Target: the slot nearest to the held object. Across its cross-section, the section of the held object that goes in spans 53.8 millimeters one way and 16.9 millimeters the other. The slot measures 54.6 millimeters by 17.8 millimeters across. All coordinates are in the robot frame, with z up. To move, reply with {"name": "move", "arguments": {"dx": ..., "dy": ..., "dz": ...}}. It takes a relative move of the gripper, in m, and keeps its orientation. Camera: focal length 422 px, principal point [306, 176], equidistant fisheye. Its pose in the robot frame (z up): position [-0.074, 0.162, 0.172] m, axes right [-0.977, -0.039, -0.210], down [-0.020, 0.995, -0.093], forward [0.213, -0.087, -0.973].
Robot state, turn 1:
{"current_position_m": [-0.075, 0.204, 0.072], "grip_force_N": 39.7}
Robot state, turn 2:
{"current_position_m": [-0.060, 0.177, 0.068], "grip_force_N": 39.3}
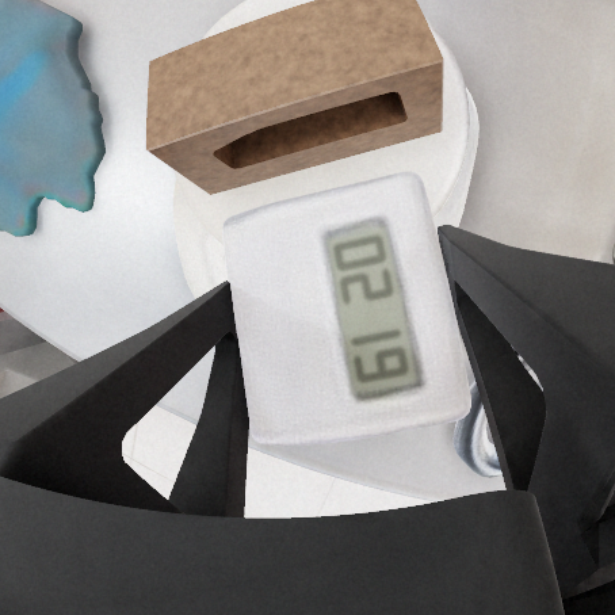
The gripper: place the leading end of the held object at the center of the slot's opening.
{"name": "move", "arguments": {"dx": 0.005, "dy": -0.018, "dz": -0.004}}

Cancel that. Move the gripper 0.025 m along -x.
{"name": "move", "arguments": {"dx": -0.025, "dy": 0.000, "dz": 0.000}}
